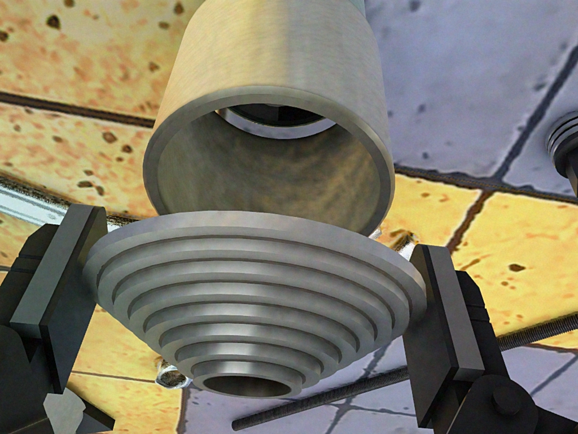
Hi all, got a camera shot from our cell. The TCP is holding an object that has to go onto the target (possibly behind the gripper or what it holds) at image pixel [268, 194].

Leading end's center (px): (256,293)
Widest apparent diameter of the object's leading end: 338 px
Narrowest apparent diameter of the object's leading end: 131 px
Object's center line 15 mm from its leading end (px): (250,358)
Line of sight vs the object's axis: 68.4°
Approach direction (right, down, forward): [0.04, -0.74, 0.67]
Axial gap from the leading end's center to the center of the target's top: 35 mm
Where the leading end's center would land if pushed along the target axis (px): (267,185)
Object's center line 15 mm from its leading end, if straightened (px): (250,352)

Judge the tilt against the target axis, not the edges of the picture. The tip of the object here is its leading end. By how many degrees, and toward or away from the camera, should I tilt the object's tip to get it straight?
12.5 degrees, away from the camera.

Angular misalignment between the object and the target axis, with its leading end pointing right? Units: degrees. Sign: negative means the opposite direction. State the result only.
0.1

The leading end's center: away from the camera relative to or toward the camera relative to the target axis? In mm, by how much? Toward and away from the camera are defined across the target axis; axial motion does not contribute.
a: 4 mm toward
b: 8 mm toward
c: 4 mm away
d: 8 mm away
a
